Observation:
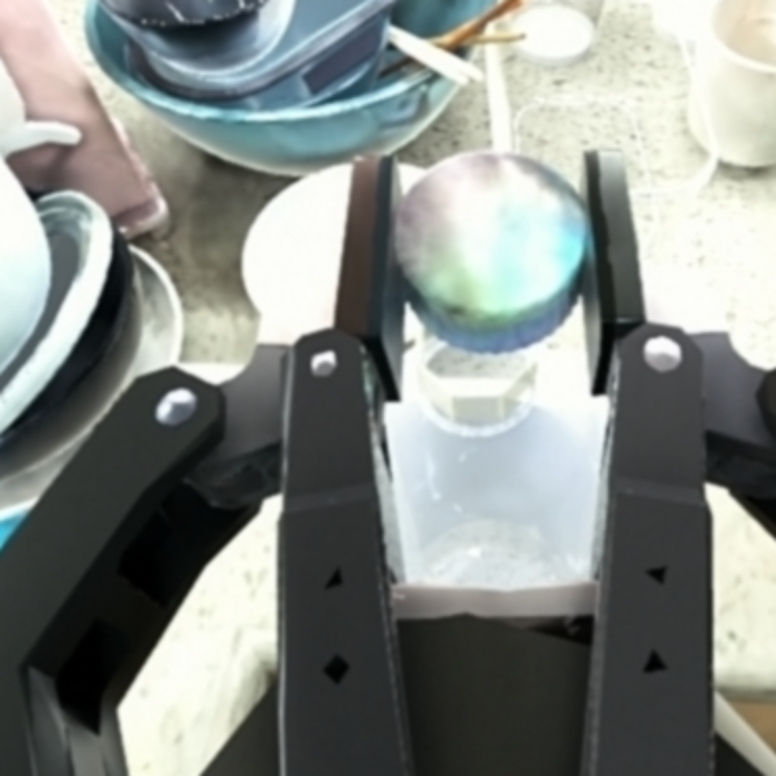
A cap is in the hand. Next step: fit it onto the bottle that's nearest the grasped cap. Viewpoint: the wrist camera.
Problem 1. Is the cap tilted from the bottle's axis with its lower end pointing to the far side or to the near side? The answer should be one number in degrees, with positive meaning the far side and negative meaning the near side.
+9

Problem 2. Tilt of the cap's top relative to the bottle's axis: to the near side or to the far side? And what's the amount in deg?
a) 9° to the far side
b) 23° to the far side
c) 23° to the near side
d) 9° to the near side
d

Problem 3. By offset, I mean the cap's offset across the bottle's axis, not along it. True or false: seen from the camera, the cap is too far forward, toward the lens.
True

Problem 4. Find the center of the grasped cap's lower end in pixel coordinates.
x=492, y=270

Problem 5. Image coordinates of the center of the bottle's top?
x=475, y=342

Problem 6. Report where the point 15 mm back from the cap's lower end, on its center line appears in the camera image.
x=491, y=227

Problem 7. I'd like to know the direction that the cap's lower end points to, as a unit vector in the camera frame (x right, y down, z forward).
[-0.01, 0.50, 0.87]

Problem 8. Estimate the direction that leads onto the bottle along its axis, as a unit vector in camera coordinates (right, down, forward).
[0.00, 0.62, 0.78]

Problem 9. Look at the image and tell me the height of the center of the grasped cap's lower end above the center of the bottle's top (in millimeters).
34.2 mm

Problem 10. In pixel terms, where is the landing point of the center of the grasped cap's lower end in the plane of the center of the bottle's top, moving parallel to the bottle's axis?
x=494, y=365

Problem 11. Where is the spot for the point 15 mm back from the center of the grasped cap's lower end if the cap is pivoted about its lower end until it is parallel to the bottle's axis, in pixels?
x=491, y=216
